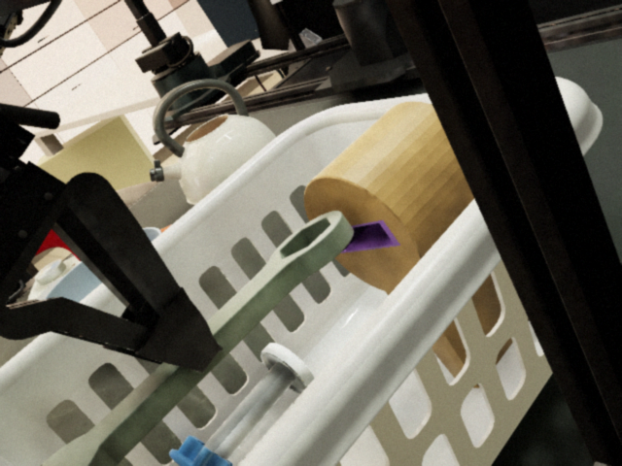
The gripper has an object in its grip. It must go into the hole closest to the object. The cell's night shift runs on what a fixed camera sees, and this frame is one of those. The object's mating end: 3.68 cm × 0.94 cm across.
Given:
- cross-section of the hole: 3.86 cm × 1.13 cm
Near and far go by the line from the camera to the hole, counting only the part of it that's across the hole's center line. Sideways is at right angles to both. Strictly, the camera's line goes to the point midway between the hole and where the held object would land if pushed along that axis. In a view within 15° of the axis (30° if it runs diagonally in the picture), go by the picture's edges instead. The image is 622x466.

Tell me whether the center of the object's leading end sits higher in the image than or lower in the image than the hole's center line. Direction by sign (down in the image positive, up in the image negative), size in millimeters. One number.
-12.1

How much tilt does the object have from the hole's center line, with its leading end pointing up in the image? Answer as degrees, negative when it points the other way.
0

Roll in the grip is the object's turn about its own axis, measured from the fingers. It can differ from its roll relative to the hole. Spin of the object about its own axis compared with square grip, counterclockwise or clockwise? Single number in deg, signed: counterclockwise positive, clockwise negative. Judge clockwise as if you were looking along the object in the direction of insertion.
0

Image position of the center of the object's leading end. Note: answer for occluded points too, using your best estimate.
(339, 219)

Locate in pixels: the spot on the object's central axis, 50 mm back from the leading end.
(258, 296)

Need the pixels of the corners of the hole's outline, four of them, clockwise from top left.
(329, 232), (379, 222), (394, 244), (343, 251)

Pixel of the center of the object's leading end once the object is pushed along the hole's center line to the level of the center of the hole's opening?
(343, 215)
